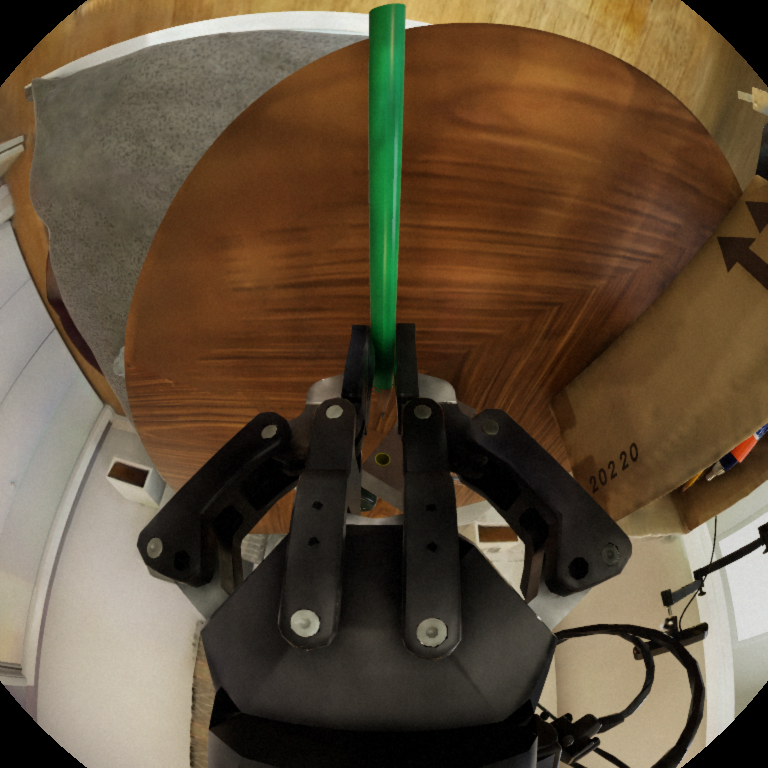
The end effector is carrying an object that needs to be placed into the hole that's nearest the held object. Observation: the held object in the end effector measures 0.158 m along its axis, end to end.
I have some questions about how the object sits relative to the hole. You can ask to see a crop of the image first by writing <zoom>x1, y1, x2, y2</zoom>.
<zoom>320, 360, 450, 490</zoom>
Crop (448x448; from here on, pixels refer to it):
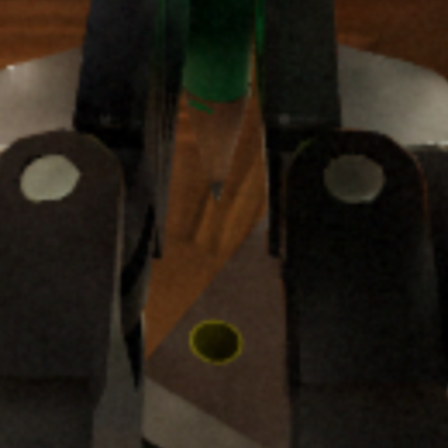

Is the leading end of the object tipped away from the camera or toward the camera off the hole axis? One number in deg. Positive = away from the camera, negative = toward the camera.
0

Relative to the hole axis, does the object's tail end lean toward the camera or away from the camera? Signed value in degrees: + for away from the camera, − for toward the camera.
0

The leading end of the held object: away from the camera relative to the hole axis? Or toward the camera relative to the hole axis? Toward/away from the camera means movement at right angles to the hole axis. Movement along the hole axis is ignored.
away

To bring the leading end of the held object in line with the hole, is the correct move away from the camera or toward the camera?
toward
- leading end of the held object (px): (216, 199)
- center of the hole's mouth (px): (215, 341)
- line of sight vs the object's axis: 37°
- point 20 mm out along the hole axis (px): (215, 272)
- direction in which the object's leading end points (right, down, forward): [-0.01, 0.68, 0.73]
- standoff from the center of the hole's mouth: 33 mm
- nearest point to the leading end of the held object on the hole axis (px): (215, 220)
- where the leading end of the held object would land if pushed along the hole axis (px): (216, 322)
